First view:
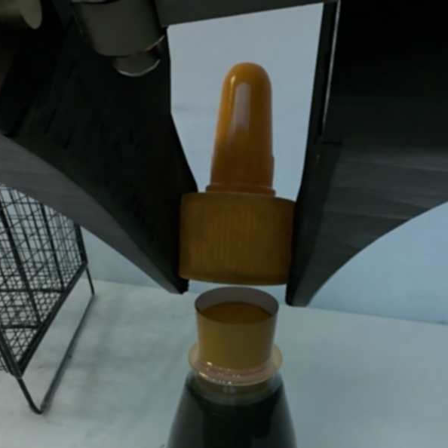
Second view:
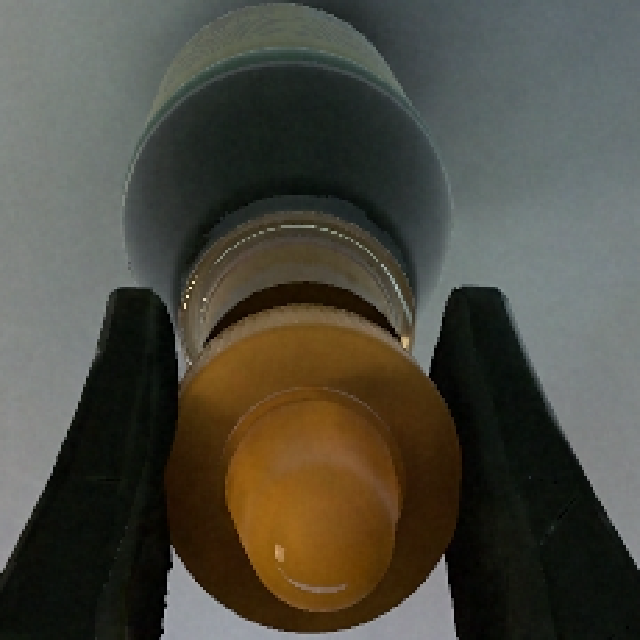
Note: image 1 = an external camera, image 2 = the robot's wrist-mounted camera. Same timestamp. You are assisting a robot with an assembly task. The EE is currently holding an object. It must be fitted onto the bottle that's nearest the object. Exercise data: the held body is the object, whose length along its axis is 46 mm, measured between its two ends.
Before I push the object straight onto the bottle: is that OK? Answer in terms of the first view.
No. Tilt the object's tail end 2 degrees left and 16 degrees closer to the camera, pivoting on its leading end. Move the object 3.2 mm farther from the camera. Then guide it straight on.
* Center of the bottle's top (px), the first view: [236, 303]
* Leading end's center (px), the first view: [235, 278]
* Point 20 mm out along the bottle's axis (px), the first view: [238, 233]
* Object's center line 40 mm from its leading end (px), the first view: [246, 99]
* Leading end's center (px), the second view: [304, 444]
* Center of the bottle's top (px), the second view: [303, 383]
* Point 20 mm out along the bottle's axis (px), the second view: [310, 463]
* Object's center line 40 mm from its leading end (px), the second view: [319, 530]
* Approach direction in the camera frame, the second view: [-0.02, -0.22, 0.98]
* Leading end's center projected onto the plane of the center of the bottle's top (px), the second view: [301, 409]
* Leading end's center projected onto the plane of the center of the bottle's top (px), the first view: [234, 308]
